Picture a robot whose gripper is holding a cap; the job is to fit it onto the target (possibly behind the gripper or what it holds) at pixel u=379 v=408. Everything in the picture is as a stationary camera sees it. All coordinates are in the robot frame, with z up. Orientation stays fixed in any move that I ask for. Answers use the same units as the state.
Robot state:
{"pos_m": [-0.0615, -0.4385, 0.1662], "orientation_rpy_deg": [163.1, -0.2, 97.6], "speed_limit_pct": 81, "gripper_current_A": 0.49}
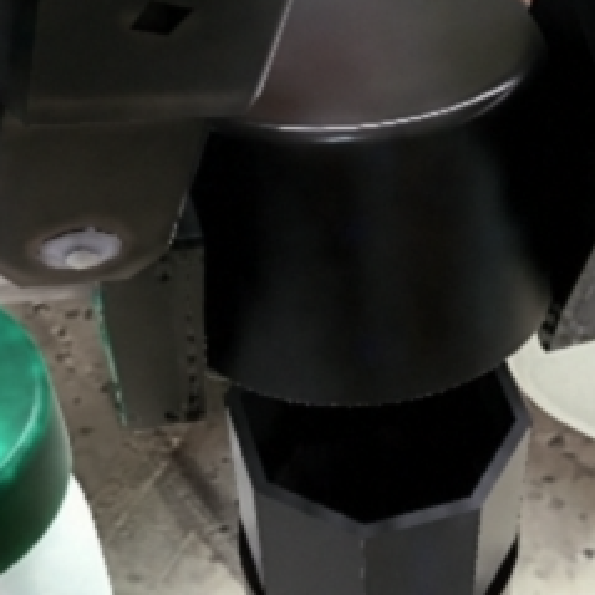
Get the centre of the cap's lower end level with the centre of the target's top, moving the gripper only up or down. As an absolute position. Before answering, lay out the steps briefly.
Now at [-0.0615, -0.4385, 0.1662]
Move by [0.0000, 0.0000, -0.0111]
x: -0.0615 + 0.0000 = -0.0615
y: -0.4385 + 0.0000 = -0.4385
z: 0.1662 - 0.0111 = 0.1551
Answer: [-0.0615, -0.4385, 0.1551]
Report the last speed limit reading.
81%
